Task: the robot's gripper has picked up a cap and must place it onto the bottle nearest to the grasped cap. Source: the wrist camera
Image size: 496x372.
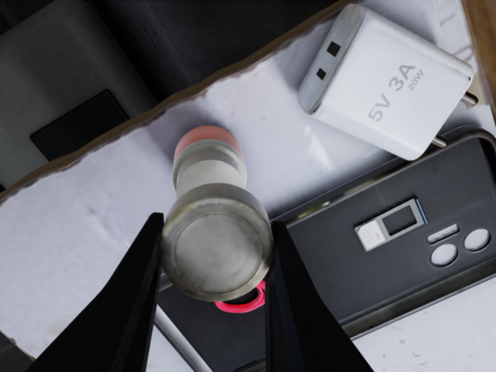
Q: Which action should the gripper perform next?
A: Swing the cap's tail end 3 deg right and 6 deg away from the camera, pivoting on its leading end. Then push it straight on.
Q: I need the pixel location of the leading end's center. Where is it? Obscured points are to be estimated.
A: [217, 233]
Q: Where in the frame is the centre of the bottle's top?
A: [210, 192]
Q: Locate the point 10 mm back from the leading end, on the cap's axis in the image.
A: [216, 250]
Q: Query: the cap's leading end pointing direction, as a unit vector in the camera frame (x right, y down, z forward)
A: [-0.04, -0.35, 0.94]
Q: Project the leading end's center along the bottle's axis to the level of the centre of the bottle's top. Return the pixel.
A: [214, 189]
